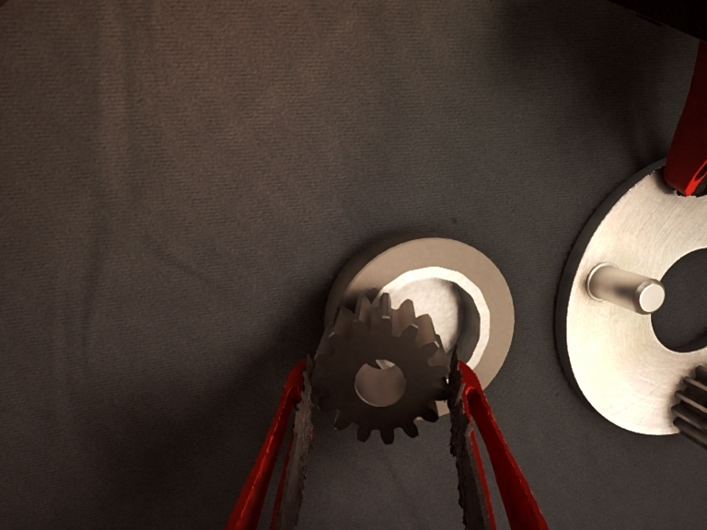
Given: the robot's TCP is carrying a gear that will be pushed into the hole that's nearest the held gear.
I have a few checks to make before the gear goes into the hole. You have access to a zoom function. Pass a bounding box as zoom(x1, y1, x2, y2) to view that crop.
zoom(250, 120, 580, 450)
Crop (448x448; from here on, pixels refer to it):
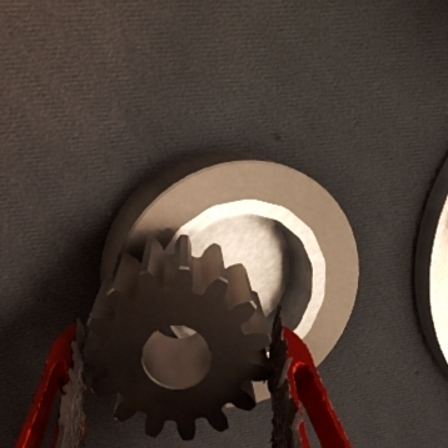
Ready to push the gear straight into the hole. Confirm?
No. Swing the gear's tail end 16° right, pivoting on its leading end. Shift the gear 2.0 cm right and 0.2 cm up in the image. Then slide it straight in.
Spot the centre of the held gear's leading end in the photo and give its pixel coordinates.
(177, 311)
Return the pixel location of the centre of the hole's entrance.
(240, 290)
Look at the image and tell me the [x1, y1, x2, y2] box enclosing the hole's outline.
[164, 214, 312, 362]
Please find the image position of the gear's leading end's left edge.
(97, 309)
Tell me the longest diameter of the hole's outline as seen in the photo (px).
157
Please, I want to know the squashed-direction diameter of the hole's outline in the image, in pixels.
139
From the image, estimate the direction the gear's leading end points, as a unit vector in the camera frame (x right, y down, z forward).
[0.07, -0.22, 0.97]
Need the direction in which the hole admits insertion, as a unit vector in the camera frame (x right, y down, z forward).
[-0.21, -0.22, 0.95]
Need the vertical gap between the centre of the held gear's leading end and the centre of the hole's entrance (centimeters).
0.7
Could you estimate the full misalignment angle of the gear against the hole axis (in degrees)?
16
